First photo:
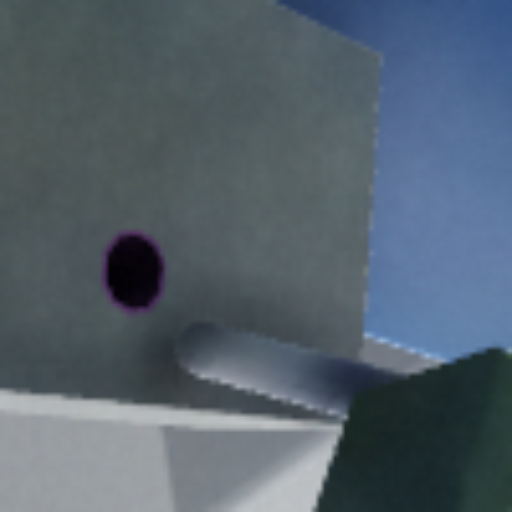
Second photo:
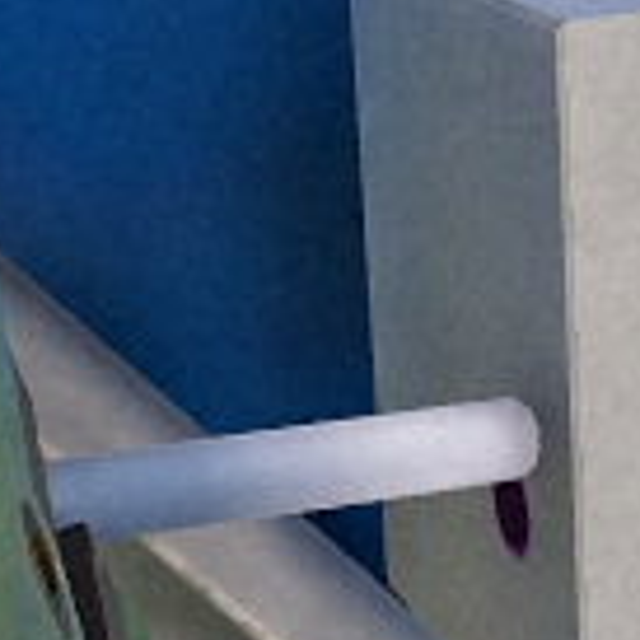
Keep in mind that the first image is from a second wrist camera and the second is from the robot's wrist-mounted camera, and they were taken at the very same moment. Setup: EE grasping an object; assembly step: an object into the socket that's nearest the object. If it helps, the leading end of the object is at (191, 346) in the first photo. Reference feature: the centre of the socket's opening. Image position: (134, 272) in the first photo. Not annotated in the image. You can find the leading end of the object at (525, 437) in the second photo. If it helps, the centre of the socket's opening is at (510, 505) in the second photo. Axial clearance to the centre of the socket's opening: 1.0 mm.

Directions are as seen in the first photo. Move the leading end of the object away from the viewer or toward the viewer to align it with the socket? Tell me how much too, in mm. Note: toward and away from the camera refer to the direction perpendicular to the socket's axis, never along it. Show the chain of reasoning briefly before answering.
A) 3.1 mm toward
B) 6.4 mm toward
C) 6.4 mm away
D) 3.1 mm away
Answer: The first photo: leading end at (191, 346), socket at (134, 272)
The second photo: leading end at (525, 437), socket at (510, 505)
Let g be the gap along the axis, d the offset away from the first photo's camera, and s the offset downward in the first photo
s ≈ 8.6 mm
In the first photo it looks 5.2 mm out along the axis: 0.65 g + 0.76 d - 0.03 s = 5.2
In the second photo it looks -1.9 mm out along the axis: 0.96 g - 0.05 d - 0.29 s = -1.9
Solving: g = 1.0 mm, d = 6.4 mm
Answer: B
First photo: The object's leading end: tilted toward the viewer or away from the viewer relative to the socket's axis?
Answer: Toward
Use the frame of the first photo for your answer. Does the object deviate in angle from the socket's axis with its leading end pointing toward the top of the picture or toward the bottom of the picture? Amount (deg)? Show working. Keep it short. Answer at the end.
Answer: Leading end at (191, 346)
20 mm back along its center line: (331, 377)
If it were straight, that would be at (325, 341)
The difference has a component of 37.0 px toward the bottom of the picture
At about 9.38 px/mm, that's 37.0 / 9.38 = 3.9 mm
Its tail end leans asin(3.9 / 20) = 11° that way, so its leading end points toward the top of the picture
Answer: Up, 11°
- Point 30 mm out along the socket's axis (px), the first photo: (344, 254)
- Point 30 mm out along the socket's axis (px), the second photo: (129, 565)
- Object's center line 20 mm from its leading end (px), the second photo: (277, 468)
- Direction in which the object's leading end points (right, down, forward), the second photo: [0.92, -0.12, 0.36]
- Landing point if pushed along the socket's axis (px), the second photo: (538, 435)
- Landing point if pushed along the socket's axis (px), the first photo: (184, 346)
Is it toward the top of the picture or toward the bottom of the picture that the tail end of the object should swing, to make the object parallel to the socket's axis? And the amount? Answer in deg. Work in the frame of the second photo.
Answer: Down, 1°
